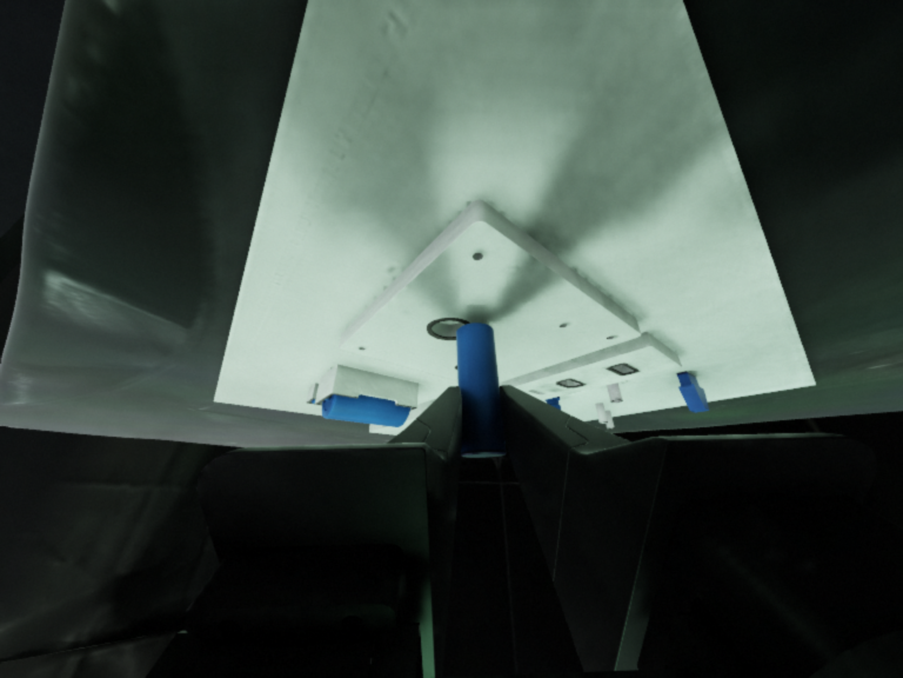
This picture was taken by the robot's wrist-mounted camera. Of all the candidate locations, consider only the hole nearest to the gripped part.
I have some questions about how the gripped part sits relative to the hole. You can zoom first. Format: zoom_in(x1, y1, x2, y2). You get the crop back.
zoom_in(370, 270, 600, 500)
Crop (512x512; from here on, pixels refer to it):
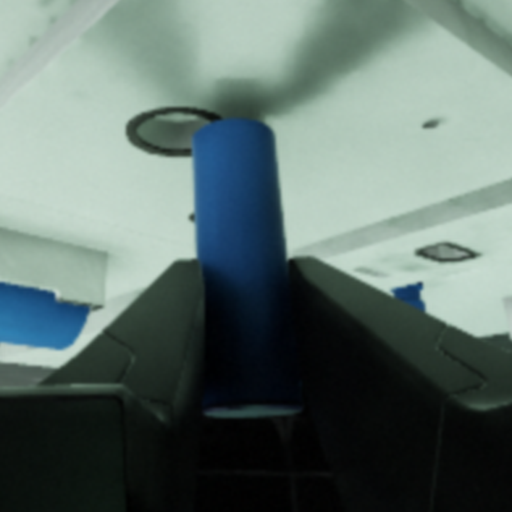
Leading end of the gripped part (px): [233, 137]
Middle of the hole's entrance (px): [177, 134]
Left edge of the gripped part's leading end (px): [191, 138]
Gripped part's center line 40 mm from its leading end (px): [248, 352]
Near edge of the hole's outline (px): [175, 113]
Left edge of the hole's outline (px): [136, 134]
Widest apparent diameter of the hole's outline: 82 px
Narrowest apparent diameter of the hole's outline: 39 px
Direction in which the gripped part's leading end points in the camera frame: [-0.02, -0.89, 0.45]
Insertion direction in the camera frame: [0.00, -0.89, 0.45]
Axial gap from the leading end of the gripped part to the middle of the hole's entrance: 0.61 cm
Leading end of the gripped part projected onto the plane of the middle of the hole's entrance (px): [231, 109]
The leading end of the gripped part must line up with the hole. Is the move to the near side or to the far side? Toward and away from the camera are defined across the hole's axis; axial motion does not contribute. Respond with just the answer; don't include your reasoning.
Far side
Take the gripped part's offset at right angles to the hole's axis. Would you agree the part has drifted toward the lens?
Yes
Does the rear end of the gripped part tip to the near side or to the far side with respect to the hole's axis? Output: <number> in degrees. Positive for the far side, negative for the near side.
0
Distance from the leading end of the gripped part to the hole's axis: 1.47 cm
